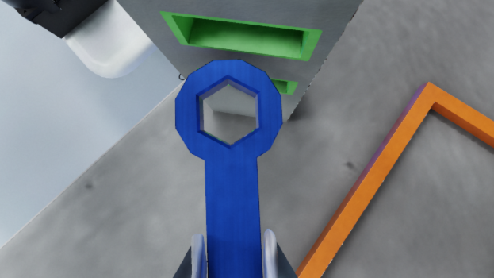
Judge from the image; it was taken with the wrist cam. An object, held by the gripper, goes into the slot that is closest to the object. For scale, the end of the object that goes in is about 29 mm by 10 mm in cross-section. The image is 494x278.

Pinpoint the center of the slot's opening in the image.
[240, 38]

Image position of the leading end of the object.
[227, 64]

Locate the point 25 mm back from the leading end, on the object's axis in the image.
[230, 149]

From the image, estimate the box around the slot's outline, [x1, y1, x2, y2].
[170, 14, 310, 58]

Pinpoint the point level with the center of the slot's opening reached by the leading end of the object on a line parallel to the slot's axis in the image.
[230, 48]

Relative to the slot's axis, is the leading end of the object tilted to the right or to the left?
left

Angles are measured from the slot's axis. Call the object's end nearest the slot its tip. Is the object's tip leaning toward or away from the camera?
It's leaning toward the camera.

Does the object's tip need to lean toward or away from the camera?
It needs to lean away from the camera.

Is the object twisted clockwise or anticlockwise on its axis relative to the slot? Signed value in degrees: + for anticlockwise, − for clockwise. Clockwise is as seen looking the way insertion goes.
-6

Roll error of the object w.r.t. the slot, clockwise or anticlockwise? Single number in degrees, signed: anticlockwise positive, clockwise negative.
-6

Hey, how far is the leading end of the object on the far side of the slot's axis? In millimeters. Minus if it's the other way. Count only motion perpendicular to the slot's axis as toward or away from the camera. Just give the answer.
+7.6

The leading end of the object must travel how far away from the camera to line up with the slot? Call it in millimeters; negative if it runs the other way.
-7.6
